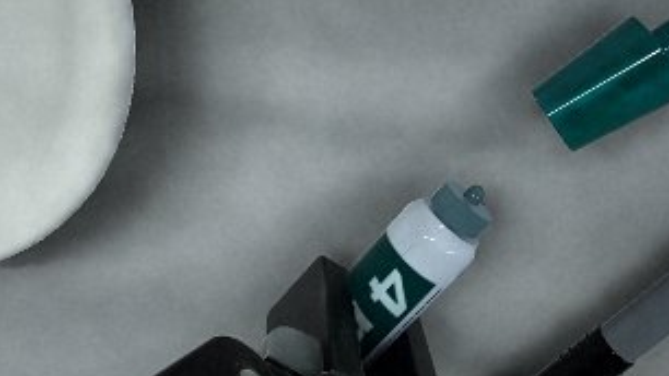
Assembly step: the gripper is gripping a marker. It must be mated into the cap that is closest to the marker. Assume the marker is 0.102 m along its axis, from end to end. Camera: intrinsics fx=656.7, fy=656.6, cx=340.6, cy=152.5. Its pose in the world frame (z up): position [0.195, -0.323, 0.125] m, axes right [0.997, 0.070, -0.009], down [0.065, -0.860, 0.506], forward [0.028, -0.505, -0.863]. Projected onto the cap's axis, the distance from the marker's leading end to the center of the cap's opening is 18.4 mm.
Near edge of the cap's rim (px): x=550, y=121
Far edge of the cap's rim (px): x=553, y=120
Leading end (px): x=482, y=187
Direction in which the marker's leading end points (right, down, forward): [0.62, -0.73, -0.27]
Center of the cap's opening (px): x=551, y=121

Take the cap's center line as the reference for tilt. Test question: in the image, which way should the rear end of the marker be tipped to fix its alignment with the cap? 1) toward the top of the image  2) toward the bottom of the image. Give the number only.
1
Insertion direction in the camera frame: [0.78, -0.53, -0.32]
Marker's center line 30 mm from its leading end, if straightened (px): x=365, y=258

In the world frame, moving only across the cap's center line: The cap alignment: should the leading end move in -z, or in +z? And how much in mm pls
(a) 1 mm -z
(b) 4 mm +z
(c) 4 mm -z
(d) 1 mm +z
c

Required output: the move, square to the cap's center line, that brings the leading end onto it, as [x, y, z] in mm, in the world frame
[-1.6, 1.8, -3.5]

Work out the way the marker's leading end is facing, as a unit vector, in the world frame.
[0.56, 0.81, -0.14]
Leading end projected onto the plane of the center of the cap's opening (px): x=562, y=138
